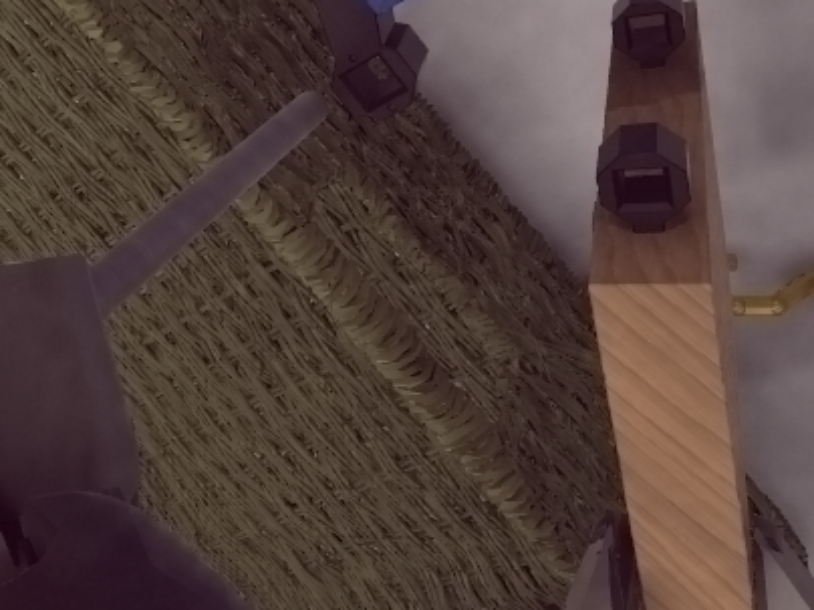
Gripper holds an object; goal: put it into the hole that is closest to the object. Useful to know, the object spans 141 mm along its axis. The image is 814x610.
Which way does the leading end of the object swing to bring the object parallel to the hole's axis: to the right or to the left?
left
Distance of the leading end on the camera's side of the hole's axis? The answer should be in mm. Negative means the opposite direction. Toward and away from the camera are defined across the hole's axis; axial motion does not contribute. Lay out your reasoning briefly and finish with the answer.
Leading end at (319, 101), hole at (373, 83)
Gap along the axis ≈ 3.2 mm
Pushed straight in, it lands at (323, 93)
Its miss has a component of 31.2 px further from the camera
Scale that way ≈ 5.05 px/mm
Offset = 31.2 / 5.05 = 6.2 mm
Final answer: -6.2
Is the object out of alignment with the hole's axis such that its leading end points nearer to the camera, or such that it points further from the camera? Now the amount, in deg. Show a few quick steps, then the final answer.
Leading end at (319, 101)
50 mm back along its center line: (199, 204)
If it were straight, that would be at (232, 252)
The difference has a component of 23.8 px nearer to the camera
At about 5.61 px/mm, that's 23.8 / 5.61 = 4.2 mm
Its back end leans asin(4.2 / 50) = 5° that way, so its leading end points further from the camera
Final answer: further, 5°
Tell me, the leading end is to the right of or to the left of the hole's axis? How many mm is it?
left, 6.7 mm
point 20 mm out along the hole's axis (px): (347, 134)
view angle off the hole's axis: 27°
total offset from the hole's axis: 9.1 mm
